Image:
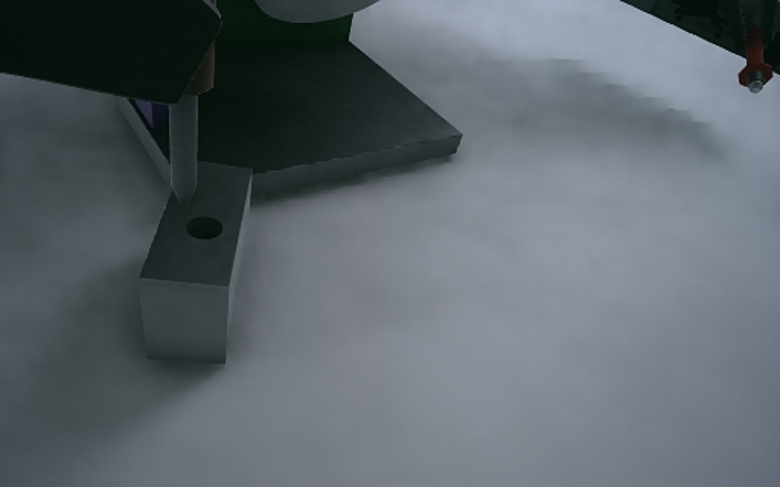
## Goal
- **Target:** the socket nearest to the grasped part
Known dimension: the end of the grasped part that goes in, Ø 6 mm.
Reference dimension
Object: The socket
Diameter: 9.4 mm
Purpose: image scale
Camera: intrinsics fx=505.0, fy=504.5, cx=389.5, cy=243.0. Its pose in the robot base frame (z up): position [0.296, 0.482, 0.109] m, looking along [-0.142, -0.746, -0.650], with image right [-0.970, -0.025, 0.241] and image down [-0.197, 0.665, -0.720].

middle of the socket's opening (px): (204, 227)
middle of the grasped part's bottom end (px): (184, 203)
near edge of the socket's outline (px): (205, 239)
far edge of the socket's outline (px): (204, 216)
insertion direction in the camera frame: [-0.24, 0.72, 0.65]

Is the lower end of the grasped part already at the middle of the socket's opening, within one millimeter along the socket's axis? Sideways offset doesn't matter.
no
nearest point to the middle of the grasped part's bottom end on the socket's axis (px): (204, 205)
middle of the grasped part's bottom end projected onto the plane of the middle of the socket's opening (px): (184, 225)

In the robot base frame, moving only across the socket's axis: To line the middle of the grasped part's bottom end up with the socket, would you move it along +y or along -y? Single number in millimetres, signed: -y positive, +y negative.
0.5

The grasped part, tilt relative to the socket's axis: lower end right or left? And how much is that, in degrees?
left, 1°

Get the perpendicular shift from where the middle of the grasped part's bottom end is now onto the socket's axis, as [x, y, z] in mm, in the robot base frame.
[-5.1, -0.5, 0.0]

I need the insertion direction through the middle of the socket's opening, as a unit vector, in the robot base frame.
[0.00, 0.00, -1.00]

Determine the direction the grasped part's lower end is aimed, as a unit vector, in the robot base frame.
[0.02, 0.00, -1.00]

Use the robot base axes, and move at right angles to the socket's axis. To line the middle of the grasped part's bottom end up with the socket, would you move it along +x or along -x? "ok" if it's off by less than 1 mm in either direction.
-x
